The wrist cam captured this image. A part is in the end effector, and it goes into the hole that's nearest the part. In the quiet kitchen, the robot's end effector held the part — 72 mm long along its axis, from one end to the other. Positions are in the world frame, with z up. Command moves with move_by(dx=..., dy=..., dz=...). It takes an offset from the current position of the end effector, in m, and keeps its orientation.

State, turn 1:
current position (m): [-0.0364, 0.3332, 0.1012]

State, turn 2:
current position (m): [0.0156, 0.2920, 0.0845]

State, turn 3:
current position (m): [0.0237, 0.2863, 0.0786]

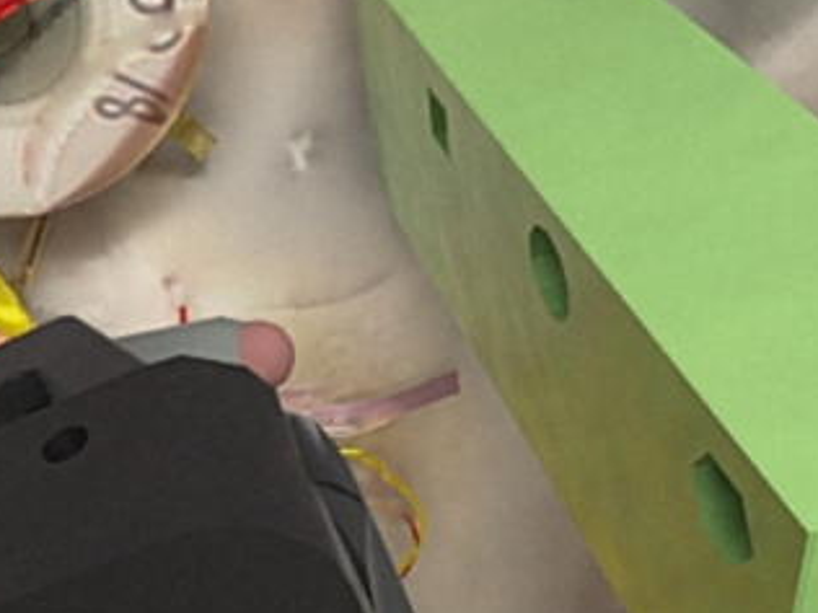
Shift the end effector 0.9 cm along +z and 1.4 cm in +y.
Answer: move_by(dx=0.0000, dy=0.0140, dz=0.0090)
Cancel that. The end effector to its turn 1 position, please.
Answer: move_by(dx=-0.0601, dy=0.0469, dz=0.0226)
